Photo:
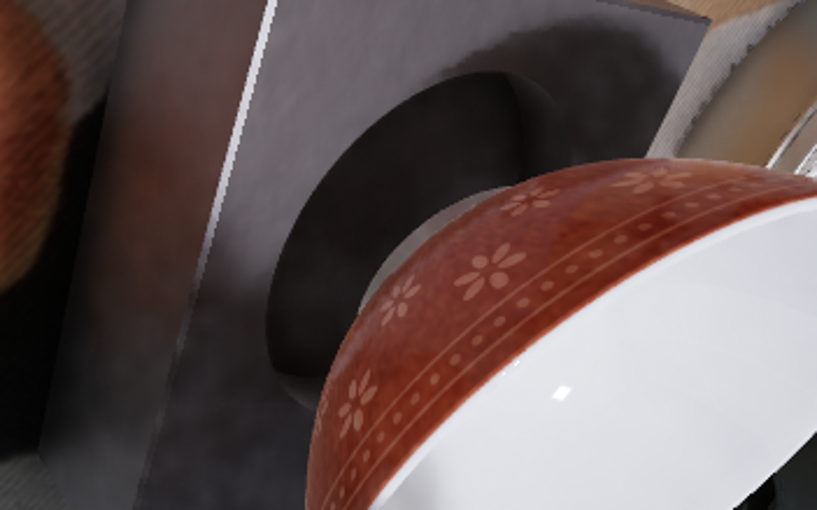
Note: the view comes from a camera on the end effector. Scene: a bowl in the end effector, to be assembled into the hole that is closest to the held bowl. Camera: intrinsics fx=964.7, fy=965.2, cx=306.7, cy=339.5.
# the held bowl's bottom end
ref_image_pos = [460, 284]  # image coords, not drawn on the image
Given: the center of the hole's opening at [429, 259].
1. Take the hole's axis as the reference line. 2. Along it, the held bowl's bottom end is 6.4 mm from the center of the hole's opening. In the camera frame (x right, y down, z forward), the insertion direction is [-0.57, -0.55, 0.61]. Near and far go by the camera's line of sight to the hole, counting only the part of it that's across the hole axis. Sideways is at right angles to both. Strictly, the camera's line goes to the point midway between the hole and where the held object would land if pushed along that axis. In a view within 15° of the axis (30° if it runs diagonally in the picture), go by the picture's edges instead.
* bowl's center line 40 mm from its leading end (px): [592, 440]
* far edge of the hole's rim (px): [506, 319]
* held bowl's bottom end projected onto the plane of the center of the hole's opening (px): [438, 267]
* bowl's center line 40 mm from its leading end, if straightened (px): [622, 409]
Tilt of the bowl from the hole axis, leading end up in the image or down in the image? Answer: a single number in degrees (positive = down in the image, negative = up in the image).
-10
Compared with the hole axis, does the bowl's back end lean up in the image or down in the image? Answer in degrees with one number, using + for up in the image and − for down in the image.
-10
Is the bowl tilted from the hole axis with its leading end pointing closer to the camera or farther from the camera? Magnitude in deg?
0°
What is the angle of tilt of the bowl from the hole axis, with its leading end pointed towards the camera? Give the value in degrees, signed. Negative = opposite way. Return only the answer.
0
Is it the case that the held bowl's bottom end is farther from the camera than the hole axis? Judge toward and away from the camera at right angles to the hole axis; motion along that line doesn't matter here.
yes
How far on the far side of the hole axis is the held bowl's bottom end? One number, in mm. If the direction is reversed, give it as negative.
4.2
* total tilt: 10°
